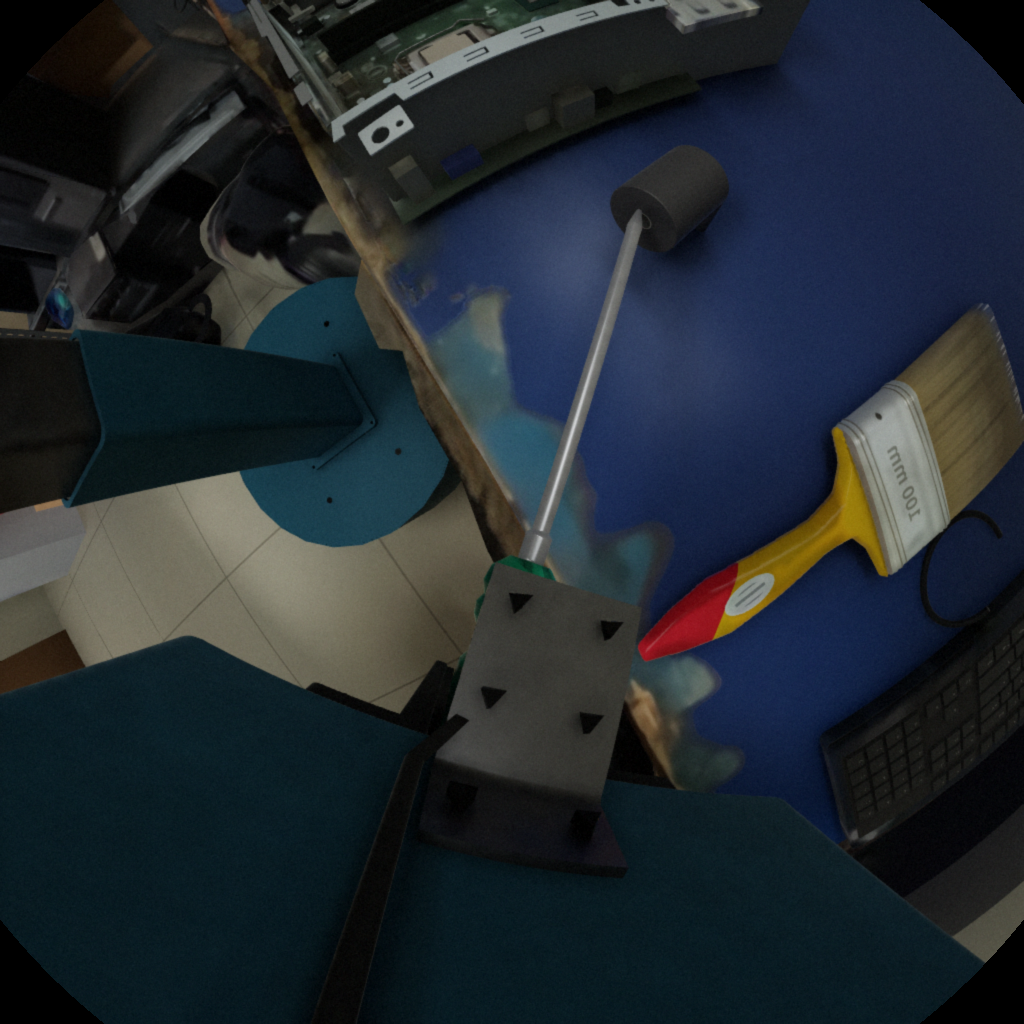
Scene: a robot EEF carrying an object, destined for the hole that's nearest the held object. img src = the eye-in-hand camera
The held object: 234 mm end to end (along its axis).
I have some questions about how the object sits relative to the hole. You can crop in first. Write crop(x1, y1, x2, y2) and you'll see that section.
crop(580, 160, 680, 260)
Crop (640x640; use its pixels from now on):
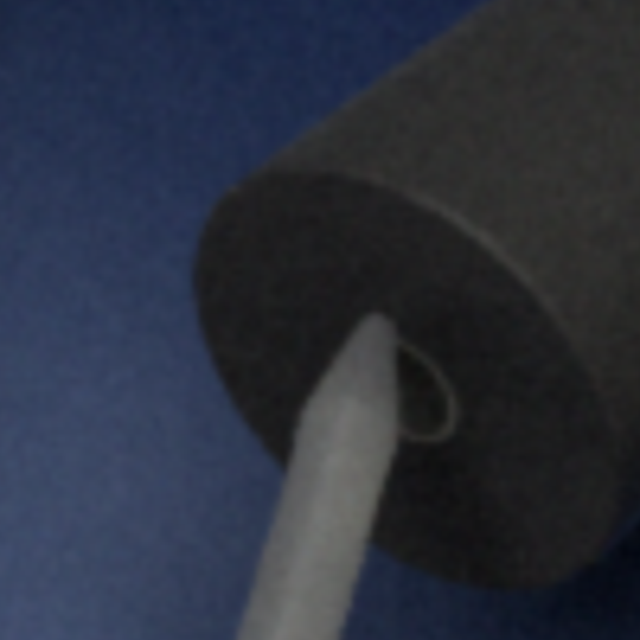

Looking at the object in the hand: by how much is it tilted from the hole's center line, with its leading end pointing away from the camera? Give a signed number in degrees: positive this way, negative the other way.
10

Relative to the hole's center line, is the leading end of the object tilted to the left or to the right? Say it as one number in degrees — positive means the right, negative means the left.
-22

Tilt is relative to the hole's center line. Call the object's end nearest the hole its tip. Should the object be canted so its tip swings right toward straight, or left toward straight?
Right

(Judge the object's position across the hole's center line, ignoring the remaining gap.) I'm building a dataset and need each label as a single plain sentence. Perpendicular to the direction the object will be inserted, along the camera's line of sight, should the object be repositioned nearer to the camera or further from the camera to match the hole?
It should be repositioned further from the camera.

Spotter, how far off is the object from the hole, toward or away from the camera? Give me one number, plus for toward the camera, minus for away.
+6.6 mm

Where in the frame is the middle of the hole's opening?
(399, 386)

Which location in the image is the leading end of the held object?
(380, 321)

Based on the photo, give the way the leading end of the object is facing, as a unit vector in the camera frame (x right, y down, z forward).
[0.32, -0.94, 0.06]

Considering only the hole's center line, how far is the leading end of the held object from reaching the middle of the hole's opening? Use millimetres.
2.5 mm

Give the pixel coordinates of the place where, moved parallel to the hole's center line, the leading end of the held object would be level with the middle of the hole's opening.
(401, 304)

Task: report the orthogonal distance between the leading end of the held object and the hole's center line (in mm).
7.8 mm
